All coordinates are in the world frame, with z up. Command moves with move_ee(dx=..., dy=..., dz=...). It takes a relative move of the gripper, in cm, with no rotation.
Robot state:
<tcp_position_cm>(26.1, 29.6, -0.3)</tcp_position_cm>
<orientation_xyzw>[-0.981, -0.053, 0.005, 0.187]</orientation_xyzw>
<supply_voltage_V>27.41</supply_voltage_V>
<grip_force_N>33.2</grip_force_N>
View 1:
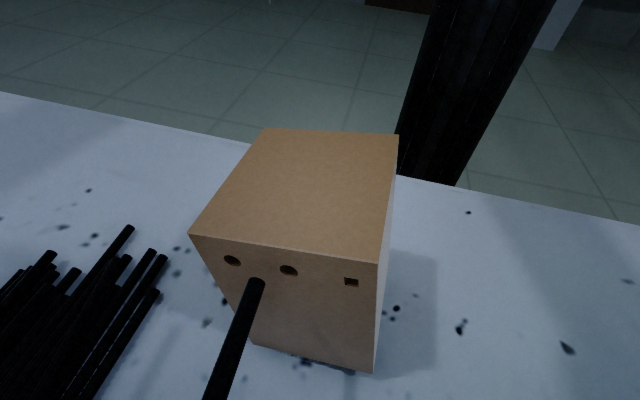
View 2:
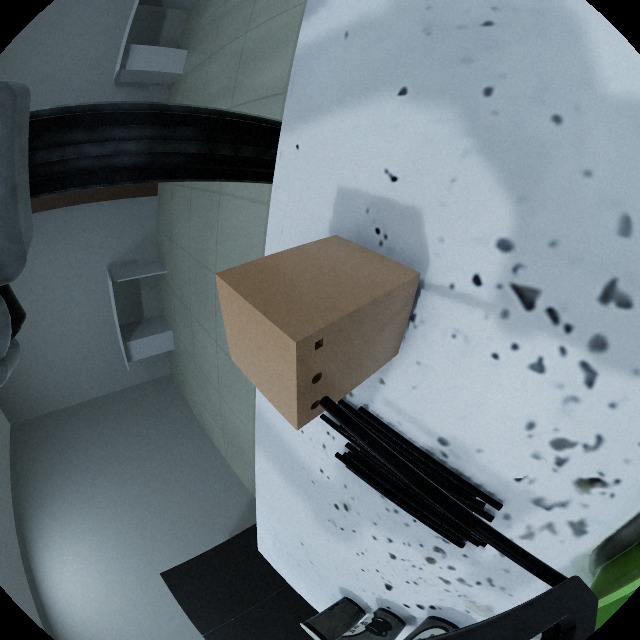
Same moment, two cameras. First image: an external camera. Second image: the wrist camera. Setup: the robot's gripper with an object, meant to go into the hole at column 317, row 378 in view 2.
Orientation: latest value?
[-0.981, -0.053, 0.005, 0.187]
